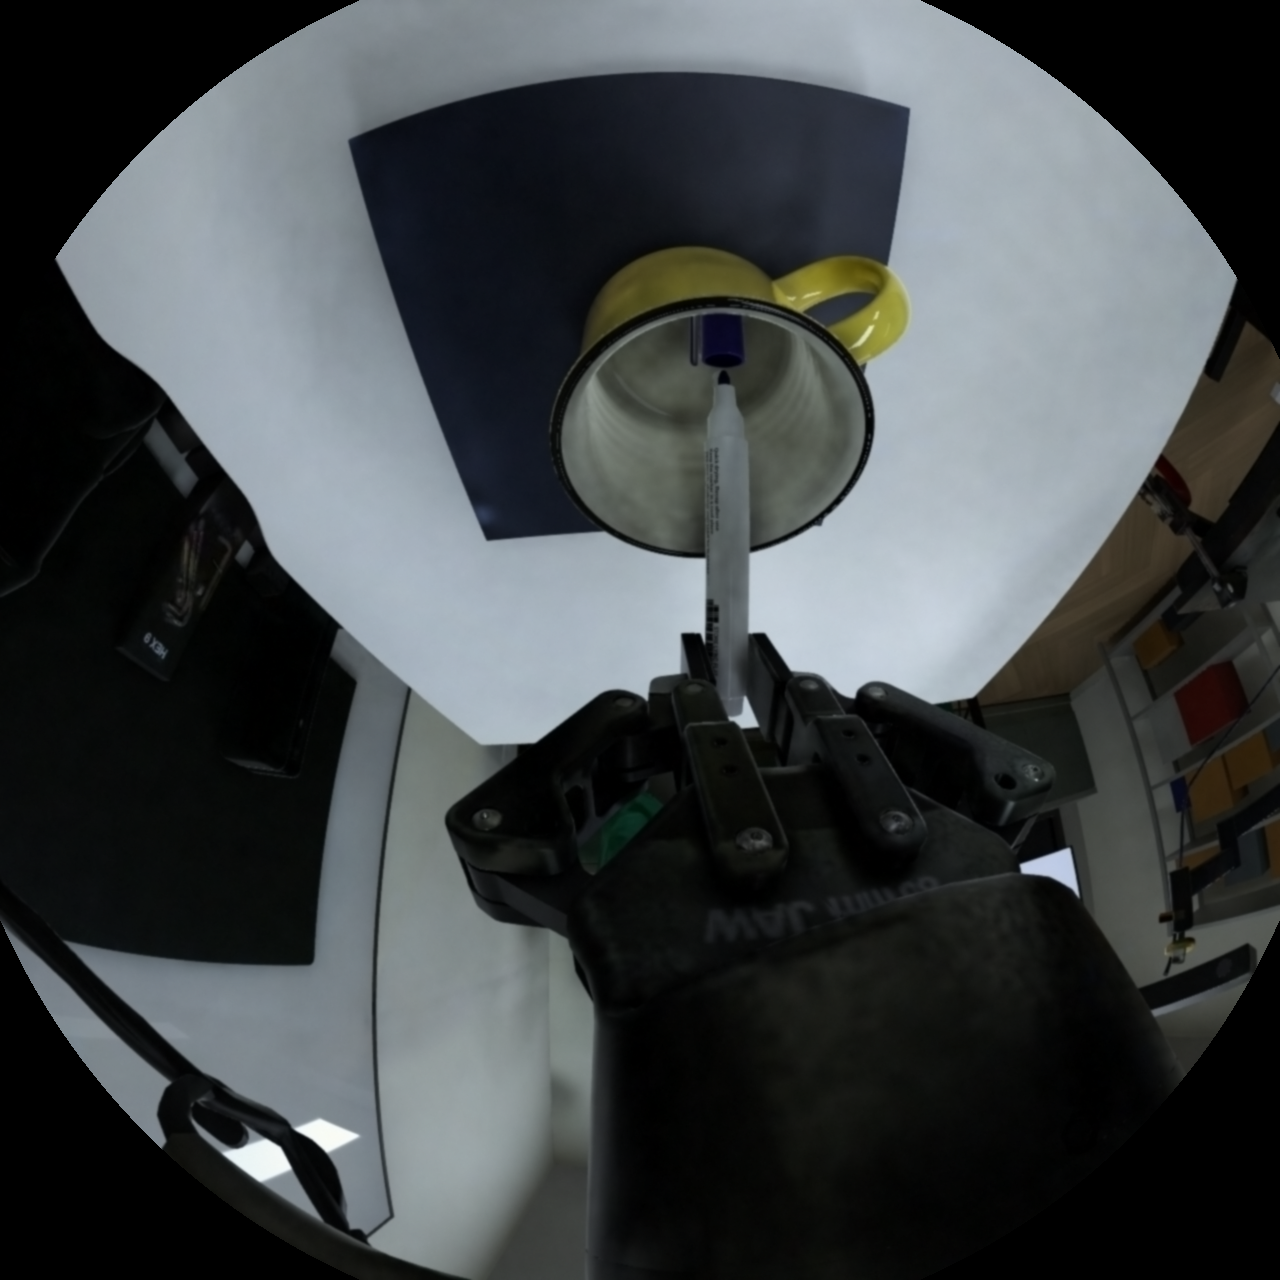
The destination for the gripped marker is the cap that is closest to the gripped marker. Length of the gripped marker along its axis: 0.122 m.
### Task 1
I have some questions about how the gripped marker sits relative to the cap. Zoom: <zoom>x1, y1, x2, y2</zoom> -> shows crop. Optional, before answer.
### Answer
<zoom>660, 330, 780, 450</zoom>
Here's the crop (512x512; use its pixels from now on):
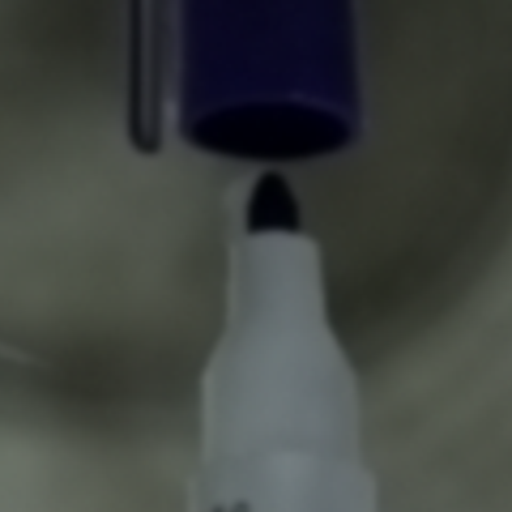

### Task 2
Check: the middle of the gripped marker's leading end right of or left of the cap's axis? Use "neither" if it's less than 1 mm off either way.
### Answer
neither

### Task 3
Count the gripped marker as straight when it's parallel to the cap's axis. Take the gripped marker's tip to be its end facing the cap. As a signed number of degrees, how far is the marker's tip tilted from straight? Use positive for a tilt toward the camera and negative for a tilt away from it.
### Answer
-5°

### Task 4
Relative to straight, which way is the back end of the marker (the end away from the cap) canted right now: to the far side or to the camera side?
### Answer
Camera side

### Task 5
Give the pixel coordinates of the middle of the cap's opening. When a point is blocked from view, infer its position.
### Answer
(270, 131)

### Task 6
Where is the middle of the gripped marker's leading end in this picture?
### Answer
(270, 171)

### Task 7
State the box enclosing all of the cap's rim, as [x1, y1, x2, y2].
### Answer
[191, 101, 350, 159]

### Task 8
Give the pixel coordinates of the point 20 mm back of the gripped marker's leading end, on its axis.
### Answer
(279, 384)

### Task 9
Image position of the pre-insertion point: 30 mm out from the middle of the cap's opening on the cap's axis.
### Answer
(279, 466)

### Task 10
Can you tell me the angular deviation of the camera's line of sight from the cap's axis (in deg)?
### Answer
67

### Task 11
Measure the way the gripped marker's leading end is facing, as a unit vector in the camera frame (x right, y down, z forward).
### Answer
[0.01, -1.00, -0.10]

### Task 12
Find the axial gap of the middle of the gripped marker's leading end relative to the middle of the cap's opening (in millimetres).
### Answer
3.0

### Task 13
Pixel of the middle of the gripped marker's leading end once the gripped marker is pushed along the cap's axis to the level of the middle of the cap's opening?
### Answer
(269, 139)
